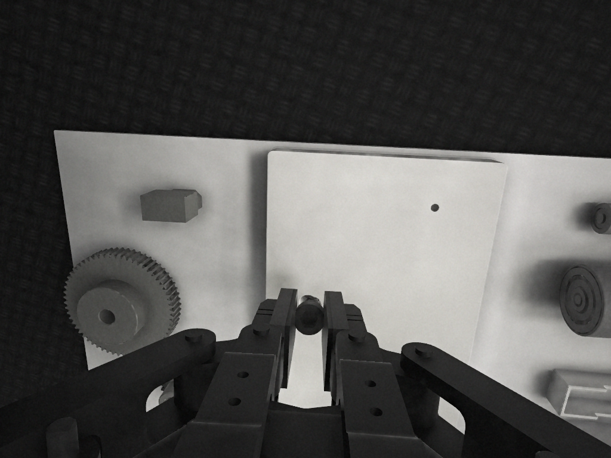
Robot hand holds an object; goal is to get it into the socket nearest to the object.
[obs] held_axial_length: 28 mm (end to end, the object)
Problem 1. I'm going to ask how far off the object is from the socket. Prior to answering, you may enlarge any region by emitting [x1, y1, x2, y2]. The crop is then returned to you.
[240, 260, 370, 390]
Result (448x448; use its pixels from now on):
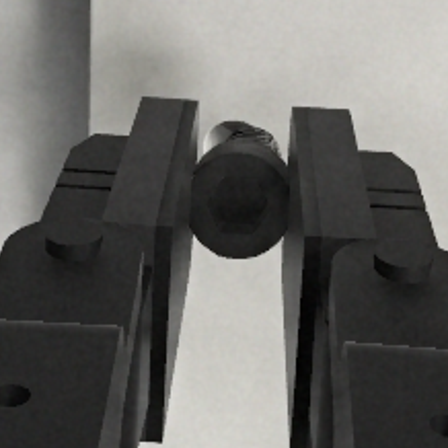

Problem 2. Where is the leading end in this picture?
[251, 155]

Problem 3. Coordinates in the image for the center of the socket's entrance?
[234, 149]

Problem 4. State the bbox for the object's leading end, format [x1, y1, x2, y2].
[221, 126, 280, 184]

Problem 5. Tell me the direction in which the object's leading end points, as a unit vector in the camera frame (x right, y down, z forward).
[0.07, -0.01, 1.00]

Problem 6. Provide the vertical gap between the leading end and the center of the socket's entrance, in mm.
12.6

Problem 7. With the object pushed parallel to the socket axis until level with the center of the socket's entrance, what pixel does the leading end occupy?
[257, 113]

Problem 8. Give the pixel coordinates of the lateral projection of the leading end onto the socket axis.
[226, 192]

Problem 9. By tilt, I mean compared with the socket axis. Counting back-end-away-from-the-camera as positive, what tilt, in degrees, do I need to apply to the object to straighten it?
16.2 degrees

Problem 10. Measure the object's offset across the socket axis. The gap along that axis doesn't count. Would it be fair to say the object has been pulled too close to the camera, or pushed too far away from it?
pulled

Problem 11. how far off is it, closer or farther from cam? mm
closer, 6.3 mm
